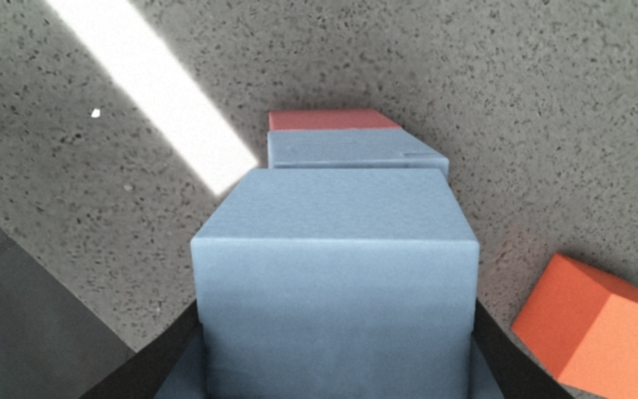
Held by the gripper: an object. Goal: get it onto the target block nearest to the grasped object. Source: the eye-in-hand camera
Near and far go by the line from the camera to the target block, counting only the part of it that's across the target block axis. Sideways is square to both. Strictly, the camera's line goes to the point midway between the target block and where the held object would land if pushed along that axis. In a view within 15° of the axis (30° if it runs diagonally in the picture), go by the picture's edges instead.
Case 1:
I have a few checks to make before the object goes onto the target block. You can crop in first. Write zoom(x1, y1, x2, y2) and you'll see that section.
zoom(180, 19, 560, 399)
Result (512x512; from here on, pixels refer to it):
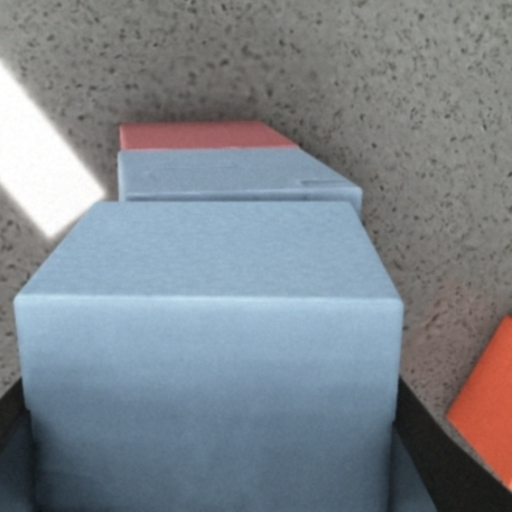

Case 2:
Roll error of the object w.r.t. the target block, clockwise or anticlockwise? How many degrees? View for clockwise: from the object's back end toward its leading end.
anticlockwise, 2 degrees

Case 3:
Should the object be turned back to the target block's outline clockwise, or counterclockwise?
clockwise

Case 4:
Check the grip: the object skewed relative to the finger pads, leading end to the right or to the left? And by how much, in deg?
right, 1 degree

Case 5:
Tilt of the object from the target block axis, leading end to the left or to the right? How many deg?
right, 11 degrees

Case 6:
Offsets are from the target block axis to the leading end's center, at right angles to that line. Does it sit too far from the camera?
No.

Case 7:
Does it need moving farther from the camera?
Yes.
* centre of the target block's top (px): (243, 301)
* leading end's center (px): (221, 320)
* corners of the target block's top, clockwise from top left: (123, 192), (366, 187), (347, 396), (128, 409)
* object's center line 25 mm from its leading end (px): (216, 374)
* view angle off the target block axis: 26 degrees
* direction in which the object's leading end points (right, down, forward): [0.09, -0.31, 0.95]
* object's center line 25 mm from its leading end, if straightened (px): (243, 374)
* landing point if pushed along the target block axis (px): (214, 302)
